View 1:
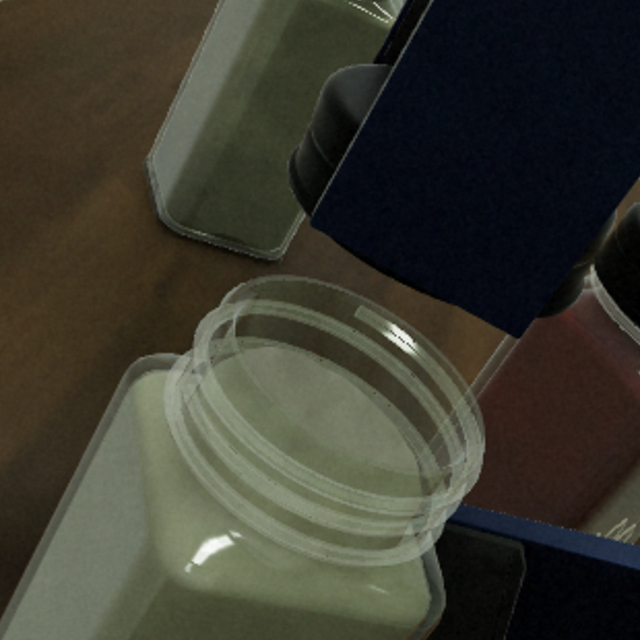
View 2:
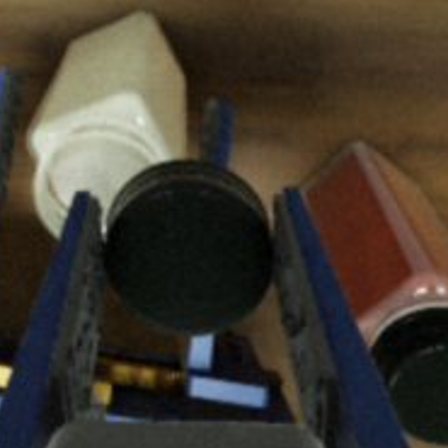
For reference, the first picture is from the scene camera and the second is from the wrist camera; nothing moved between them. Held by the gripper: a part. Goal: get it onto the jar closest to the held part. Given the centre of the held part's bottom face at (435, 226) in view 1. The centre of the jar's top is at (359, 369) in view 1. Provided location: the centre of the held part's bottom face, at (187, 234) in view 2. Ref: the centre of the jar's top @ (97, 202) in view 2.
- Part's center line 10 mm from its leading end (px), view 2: (188, 257)
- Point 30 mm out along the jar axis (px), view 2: (81, 282)
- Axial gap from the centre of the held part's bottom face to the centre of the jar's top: 1.0 cm
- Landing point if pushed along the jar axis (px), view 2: (186, 209)
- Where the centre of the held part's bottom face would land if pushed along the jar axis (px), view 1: (396, 288)

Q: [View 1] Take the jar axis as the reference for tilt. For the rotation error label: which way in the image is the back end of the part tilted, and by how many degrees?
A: Left, 7°

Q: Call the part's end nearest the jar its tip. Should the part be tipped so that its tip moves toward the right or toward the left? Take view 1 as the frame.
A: Its tip should move toward the left.

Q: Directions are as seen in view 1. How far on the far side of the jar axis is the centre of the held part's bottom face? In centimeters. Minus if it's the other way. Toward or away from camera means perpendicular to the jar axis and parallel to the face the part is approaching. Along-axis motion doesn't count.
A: 2.4
